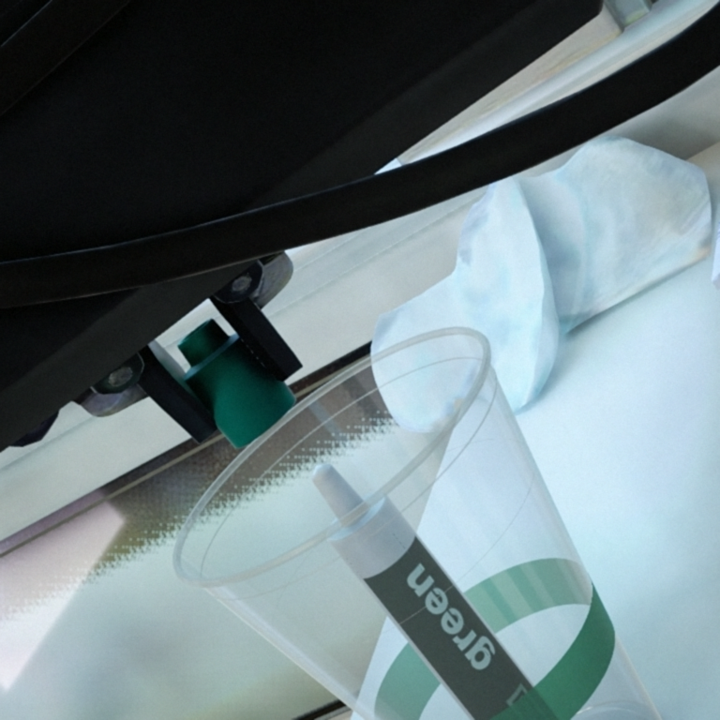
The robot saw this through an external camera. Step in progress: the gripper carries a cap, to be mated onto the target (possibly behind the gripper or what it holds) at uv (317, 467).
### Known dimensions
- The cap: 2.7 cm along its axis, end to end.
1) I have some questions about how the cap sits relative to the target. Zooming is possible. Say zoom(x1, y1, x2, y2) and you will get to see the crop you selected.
zoom(130, 300, 370, 540)
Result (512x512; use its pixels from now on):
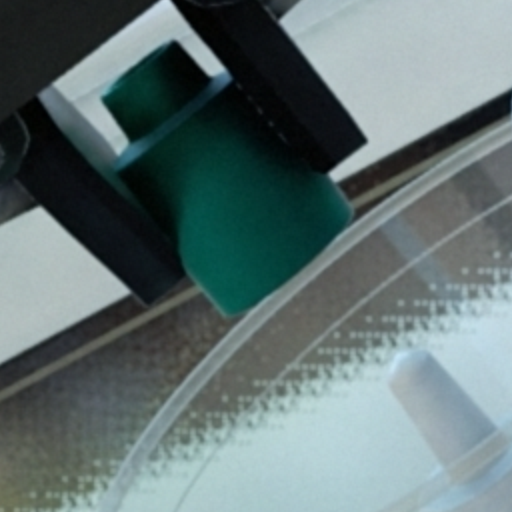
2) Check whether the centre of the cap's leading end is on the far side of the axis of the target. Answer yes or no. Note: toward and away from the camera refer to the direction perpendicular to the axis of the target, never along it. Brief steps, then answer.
Leading end at (292, 265), target at (399, 357)
Gap along the axis ≈ 17.2 mm
Pushed straight on, it lands at (385, 385)
Its miss has a component of 13.4 px to the near side
Scale that way ≈ 2.85 px/mm
Offset = 13.4 / 2.85 = 4.7 mm
So: no
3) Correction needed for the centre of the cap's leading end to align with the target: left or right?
right
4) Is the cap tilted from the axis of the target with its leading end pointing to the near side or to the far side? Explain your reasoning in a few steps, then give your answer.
If it were straight, the cap would be seen about 74° from end-on
It's seen about 81° from end-on
Its top leans 81 - 74 = 7° to the far side, so its leading end points to the near side
So: near side
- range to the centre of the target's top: 39.1 cm
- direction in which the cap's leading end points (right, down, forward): [0.60, 0.79, 0.15]
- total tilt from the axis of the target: 7°
